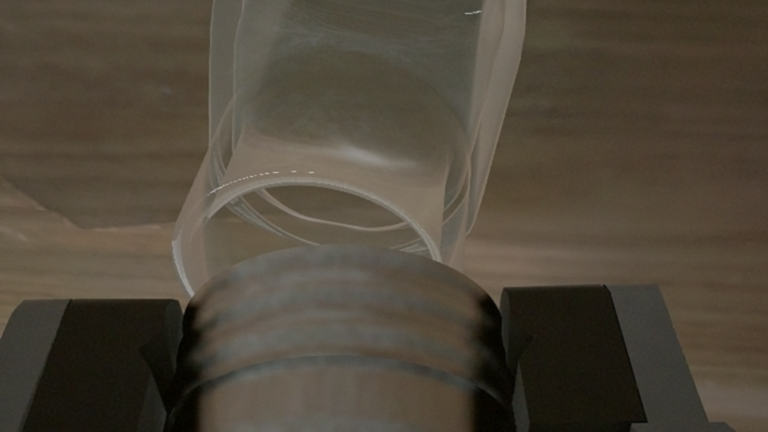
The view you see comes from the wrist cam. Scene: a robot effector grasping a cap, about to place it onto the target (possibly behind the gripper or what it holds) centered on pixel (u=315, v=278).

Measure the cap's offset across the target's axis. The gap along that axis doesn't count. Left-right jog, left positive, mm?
4.3 mm
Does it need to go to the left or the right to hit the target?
left
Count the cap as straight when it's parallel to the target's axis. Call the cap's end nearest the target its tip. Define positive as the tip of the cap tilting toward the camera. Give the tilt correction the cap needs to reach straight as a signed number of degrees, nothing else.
-7.3
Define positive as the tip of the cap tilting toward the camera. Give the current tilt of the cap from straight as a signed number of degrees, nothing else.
7.3
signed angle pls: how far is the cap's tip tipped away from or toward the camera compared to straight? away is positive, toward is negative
-7.3°
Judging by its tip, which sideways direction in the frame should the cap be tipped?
Right
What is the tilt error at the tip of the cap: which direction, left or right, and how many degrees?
Left, 8.5°
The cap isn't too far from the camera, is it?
Yes, it is.
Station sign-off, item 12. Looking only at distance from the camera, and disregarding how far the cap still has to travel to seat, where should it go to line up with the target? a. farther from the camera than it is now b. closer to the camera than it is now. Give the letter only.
b
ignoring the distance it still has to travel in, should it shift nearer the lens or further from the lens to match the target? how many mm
nearer the lens, 4.2 mm
